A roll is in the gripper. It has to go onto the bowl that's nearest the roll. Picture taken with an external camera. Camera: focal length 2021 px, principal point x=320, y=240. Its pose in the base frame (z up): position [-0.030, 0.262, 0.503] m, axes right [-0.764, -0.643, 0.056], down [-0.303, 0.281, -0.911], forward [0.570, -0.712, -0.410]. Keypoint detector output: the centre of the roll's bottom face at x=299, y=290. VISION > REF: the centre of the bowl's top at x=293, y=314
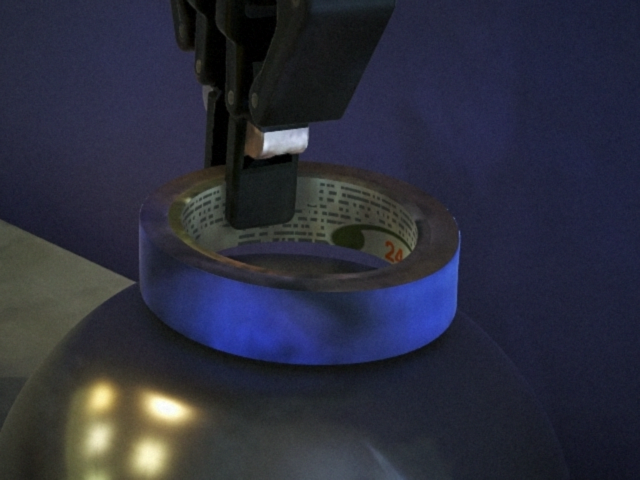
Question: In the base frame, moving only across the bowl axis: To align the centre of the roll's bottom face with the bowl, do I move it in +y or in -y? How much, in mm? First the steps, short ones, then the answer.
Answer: Move right ≈ -1.5 mm, along [-0.77, -0.63, 0.00]
Move away from the camera ≈ -13.4 mm, along [0.63, -0.77, 0.00]
y: -1.5 × -0.63 + -13.4 × -0.77 = 11.3 mm
Final answer: +y, 11.3 mm

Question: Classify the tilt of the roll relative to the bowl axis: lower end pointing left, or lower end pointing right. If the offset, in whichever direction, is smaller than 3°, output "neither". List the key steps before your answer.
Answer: Lower end at x=299, y=290
20 mm back along its center line: x=303, y=230
If it were straight, that would be at x=302, y=230
The difference has a component of 0.1 px right
At about 3.36 px/mm, that's 0.1 / 3.36 = 0.0 mm
Its top leans asin(0.0 / 20) = 0° that way
Final answer: neither

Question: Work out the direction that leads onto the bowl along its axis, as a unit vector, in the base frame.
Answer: [0.00, 0.00, -1.00]

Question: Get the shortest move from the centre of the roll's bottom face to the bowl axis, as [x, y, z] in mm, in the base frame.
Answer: [-7.4, 11.3, 0.0]

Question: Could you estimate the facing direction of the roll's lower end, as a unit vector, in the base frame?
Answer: [0.00, 0.00, -1.00]

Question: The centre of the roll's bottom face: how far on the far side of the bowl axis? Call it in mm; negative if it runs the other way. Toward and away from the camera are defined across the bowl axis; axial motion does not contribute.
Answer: 13.4

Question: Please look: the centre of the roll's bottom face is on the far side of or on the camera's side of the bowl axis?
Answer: Far side

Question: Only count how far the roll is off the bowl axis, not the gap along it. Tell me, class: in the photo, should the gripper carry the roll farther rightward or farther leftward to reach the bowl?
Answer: It should carry it farther leftward.

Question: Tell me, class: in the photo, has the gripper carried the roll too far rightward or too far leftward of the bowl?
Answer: It has carried it too far rightward.
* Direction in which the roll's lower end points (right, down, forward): [-0.06, 0.91, 0.41]
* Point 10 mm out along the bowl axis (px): x=294, y=284
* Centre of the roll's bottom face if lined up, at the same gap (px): x=293, y=310
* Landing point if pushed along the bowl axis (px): x=299, y=295
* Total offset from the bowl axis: 13.5 mm
